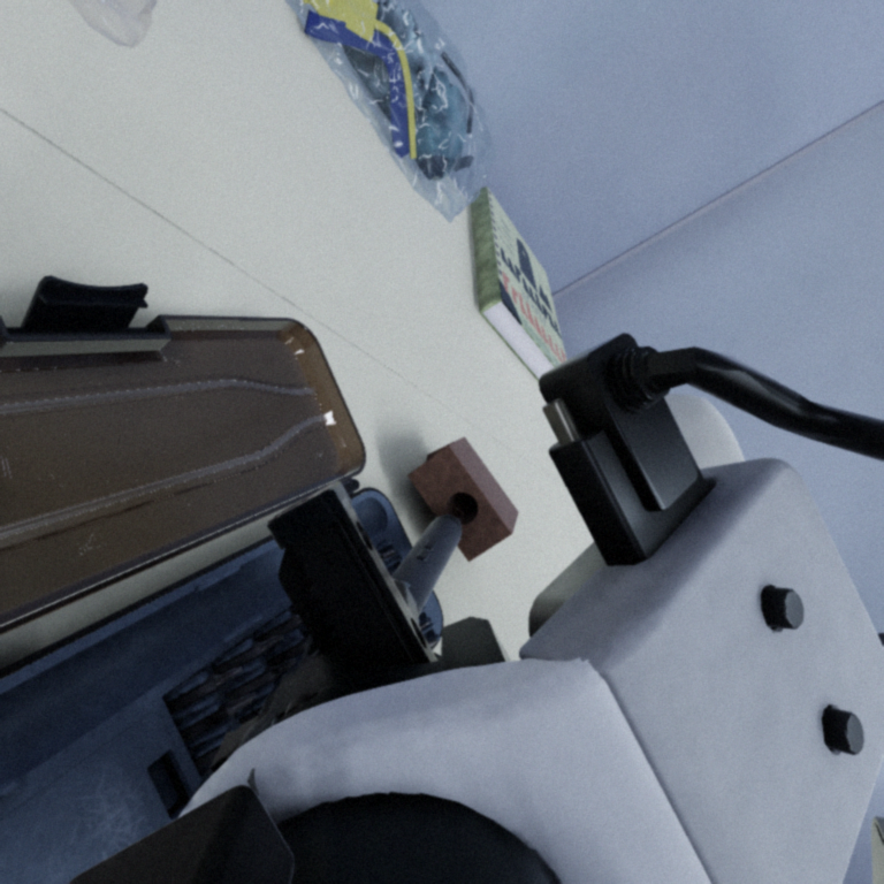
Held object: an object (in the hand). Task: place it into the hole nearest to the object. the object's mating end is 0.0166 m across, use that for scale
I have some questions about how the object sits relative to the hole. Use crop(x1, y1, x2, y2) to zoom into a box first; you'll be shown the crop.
crop(400, 440, 520, 560)
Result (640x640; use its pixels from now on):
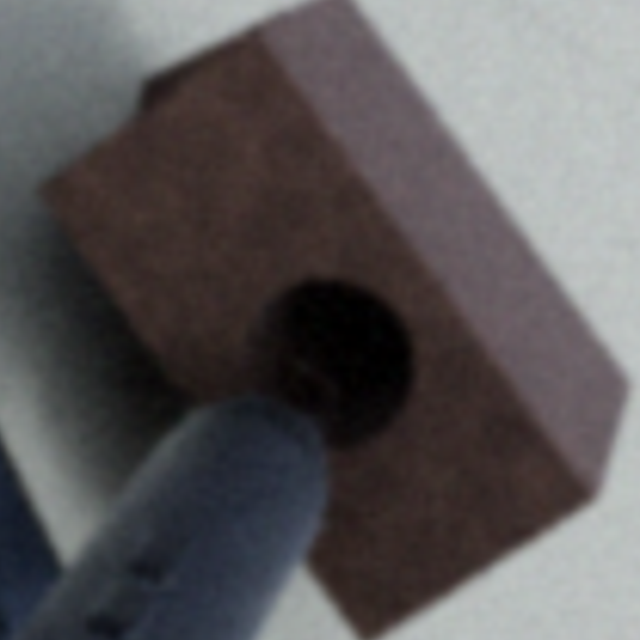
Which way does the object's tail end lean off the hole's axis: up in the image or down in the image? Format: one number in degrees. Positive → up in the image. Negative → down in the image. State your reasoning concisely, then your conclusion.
Leading end at (294, 400)
50 mm back along its center line: (160, 609)
If it were straight, that would be at (176, 550)
The difference has a component of 61.7 px down in the image
At about 11.75 px/mm, that's 61.7 / 11.75 = 5.3 mm
Its tail end leans asin(5.3 / 50) = 6° that way, so its leading end points up in the image
So: -6
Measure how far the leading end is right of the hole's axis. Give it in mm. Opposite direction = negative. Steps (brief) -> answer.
Leading end at (294, 400), hole at (327, 364)
Gap along the axis ≈ 1.9 mm
Pushed straight in, it lands at (298, 396)
Its miss has a component of 28.7 px left
Scale that way ≈ 9.83 px/mm
Offset = 28.7 / 9.83 = 2.9 mm
So: -2.9
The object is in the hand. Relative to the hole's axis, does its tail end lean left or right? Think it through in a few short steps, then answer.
Leading end at (294, 400)
50 mm back along its center line: (160, 609)
If it were straight, that would be at (176, 550)
The difference has a component of 17.4 px left
At about 11.89 px/mm, that's 17.4 / 11.89 = 1.5 mm
Its tail end leans asin(1.5 / 50) = 2° that way, so its leading end points right
So: left
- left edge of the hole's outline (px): (240, 360)
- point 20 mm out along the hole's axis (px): (287, 414)
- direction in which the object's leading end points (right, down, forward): [0.25, -0.21, 0.95]
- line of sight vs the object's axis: 24°
